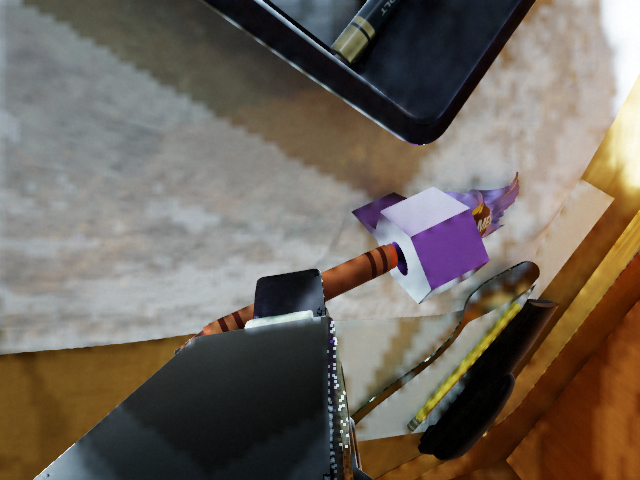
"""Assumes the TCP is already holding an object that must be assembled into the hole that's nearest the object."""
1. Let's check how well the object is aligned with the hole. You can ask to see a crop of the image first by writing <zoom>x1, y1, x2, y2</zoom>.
<zoom>310, 190, 460, 340</zoom>
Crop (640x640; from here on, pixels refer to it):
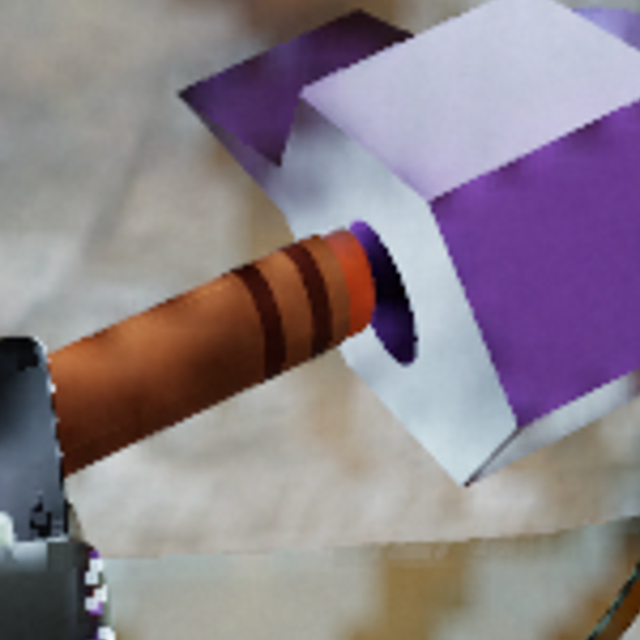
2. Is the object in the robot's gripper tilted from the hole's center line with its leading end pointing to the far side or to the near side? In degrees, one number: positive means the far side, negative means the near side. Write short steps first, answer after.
Leading end at (354, 277)
20 mm back along its center line: (166, 365)
If it were straight, that would be at (161, 372)
The difference has a component of 5.2 px to the near side
At about 2.13 px/mm, that's 5.2 / 2.13 = 2.4 mm
Its rear end leans asin(2.4 / 20) = 7° that way, so its leading end points to the far side
Answer: 7
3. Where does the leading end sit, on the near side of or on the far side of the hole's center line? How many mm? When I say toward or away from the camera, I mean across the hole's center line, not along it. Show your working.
Leading end at (354, 277), hole at (381, 293)
Gap along the axis ≈ 5.8 mm
Pushed straight in, it lands at (408, 251)
Its miss has a component of 43.9 px to the near side
Scale that way ≈ 3.7 px/mm
Offset = 43.9 / 3.7 = 11.9 mm
Answer: 11.9 mm to the near side
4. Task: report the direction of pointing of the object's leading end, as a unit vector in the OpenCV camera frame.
[0.89, -0.37, 0.28]
